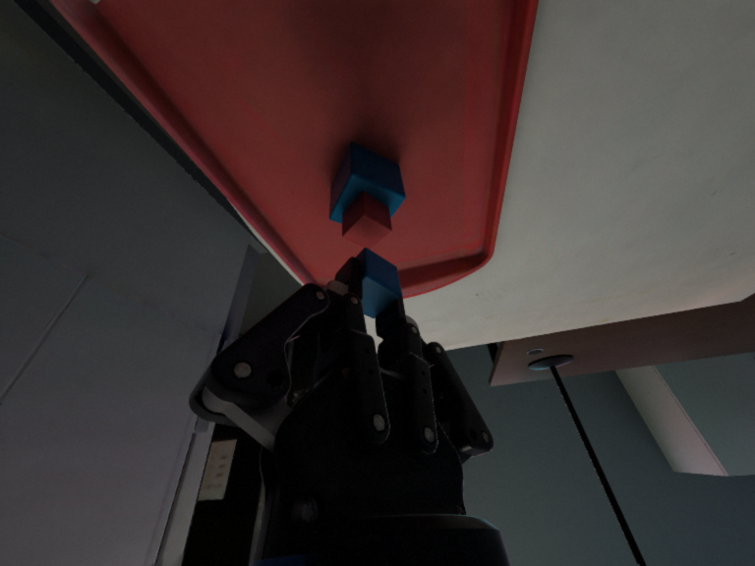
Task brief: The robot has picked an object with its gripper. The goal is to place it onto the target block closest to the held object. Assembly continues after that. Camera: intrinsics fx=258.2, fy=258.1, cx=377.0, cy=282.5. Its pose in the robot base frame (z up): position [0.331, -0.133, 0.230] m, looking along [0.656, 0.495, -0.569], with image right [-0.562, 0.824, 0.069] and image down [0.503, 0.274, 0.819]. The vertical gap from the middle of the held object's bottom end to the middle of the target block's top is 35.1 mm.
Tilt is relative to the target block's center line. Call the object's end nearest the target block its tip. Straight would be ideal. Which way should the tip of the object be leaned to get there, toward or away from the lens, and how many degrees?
Toward the lens, 13°
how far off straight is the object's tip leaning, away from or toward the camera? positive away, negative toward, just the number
+13°
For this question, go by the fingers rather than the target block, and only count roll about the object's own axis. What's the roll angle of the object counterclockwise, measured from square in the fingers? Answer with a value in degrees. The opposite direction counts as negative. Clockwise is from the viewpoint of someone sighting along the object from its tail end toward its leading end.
-1
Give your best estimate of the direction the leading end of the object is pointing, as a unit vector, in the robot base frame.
[0.18, 0.14, -0.97]
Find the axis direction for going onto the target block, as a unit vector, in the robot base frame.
[0.00, 0.00, -1.00]
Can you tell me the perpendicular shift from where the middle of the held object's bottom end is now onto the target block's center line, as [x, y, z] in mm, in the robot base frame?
[-0.6, 0.0, 0.0]
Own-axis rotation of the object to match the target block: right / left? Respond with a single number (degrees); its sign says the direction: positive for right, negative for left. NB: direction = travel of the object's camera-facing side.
0
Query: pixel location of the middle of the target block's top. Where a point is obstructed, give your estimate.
(367, 234)
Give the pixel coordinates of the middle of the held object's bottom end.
(368, 269)
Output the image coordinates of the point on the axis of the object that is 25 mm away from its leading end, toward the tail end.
(370, 294)
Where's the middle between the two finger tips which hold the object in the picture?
(368, 277)
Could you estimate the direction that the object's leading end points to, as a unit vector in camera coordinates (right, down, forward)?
[-0.06, -0.67, 0.74]
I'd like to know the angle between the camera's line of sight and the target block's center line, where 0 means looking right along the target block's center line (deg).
44°
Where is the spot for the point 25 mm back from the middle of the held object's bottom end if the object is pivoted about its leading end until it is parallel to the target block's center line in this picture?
(370, 299)
